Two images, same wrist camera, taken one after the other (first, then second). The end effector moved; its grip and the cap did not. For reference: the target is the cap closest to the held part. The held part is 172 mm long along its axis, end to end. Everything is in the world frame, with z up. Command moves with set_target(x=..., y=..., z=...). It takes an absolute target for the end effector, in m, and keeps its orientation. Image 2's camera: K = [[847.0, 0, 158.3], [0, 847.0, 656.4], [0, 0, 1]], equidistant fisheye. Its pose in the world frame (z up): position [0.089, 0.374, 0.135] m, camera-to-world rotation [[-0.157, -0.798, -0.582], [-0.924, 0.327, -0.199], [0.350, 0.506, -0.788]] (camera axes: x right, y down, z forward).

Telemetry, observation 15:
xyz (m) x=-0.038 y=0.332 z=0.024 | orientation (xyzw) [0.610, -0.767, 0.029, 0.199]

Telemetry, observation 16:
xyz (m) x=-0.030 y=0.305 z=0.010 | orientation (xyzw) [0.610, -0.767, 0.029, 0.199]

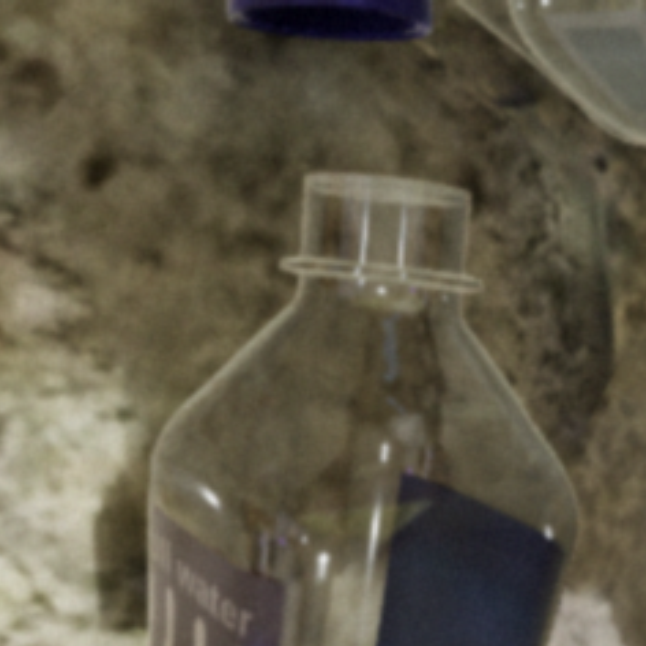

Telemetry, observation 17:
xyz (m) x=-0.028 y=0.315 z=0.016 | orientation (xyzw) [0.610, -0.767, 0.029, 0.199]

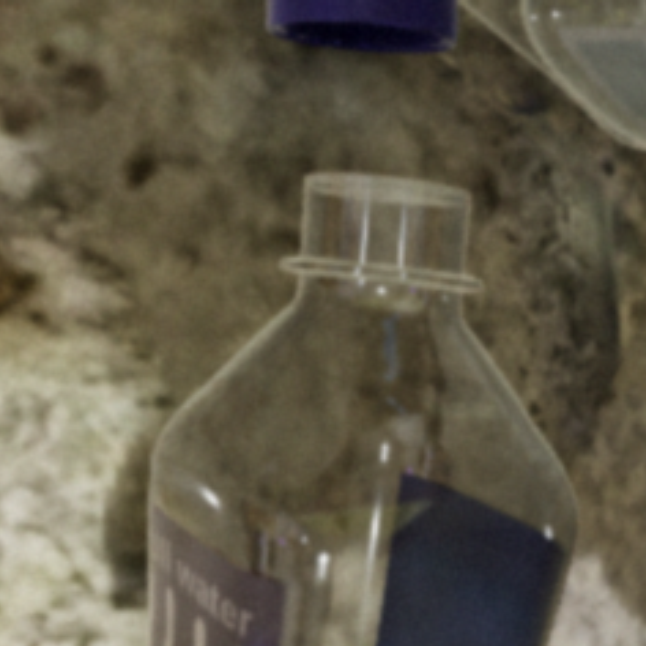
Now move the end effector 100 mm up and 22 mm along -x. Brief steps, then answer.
Now at x=-0.028 y=0.315 z=0.016
Move by x=-0.022 y=0.000 z=0.100
x: -0.028 - 0.022 = -0.050
y: 0.315 + 0.000 = 0.315
z: 0.016 + 0.100 = 0.116
Answer: set_target(x=-0.050, y=0.315, z=0.116)

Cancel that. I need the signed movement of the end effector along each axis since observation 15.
x=0.010 y=-0.017 z=-0.008
